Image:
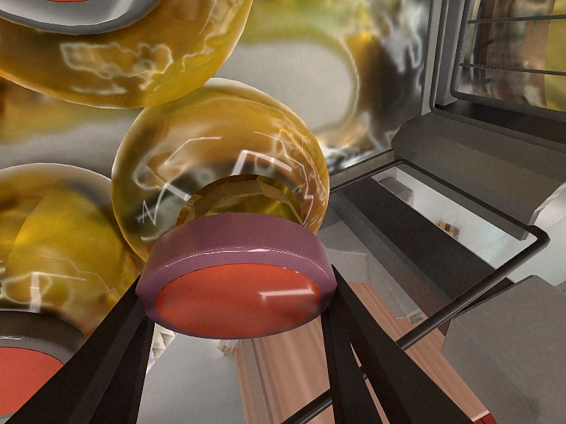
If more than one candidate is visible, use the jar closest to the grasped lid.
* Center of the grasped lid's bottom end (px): (243, 273)
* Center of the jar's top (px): (246, 245)
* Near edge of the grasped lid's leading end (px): (219, 213)
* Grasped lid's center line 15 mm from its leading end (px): (242, 308)
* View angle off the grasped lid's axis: 59 degrees
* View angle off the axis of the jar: 43 degrees
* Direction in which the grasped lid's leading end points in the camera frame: [-0.10, -0.70, 0.70]
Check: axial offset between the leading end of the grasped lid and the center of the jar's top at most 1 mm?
No
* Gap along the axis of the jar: 23 mm
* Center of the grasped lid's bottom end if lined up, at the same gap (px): (257, 278)
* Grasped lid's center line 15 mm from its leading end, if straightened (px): (251, 303)
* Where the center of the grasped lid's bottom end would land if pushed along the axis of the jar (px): (234, 238)
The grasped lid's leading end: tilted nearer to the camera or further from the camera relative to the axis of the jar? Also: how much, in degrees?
Nearer, 8 degrees
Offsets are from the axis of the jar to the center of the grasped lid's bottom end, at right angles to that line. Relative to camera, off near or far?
Near
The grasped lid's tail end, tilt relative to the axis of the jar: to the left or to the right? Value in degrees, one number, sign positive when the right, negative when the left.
-14
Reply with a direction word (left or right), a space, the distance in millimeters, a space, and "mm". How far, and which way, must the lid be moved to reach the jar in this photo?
right 5 mm
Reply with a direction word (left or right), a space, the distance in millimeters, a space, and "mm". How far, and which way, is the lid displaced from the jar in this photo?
left 5 mm
